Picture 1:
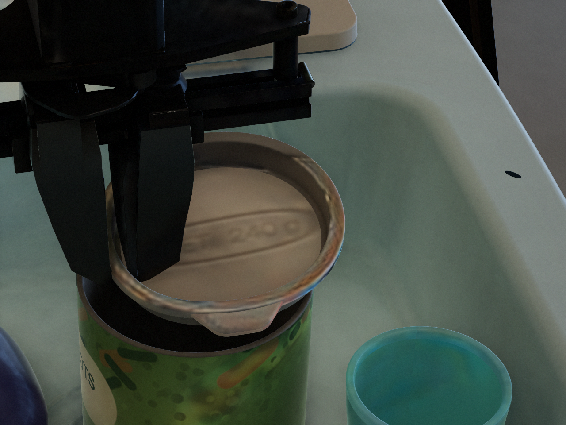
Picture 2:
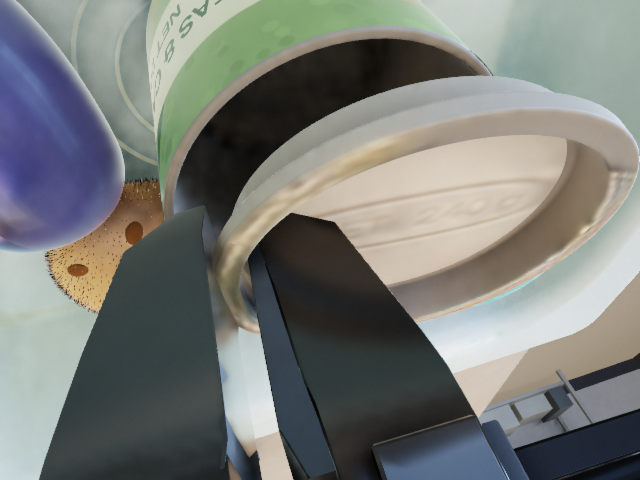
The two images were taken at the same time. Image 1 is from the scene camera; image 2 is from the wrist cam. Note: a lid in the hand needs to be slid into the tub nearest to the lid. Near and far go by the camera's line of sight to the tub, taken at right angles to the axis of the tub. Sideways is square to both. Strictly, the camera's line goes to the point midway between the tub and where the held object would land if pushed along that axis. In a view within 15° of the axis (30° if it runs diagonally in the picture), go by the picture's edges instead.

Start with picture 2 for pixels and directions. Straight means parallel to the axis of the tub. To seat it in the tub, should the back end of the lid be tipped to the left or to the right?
right

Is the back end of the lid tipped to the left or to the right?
left

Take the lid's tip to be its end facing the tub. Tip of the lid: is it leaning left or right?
Right.

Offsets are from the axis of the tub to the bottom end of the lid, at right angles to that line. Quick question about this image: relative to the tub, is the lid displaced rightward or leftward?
It's displaced rightward.

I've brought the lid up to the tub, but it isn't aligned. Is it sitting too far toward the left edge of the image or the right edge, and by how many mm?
The right edge, 7.3 mm

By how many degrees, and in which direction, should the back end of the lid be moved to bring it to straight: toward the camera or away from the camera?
7°, toward the camera

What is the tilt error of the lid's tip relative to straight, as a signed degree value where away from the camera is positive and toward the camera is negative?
-7°
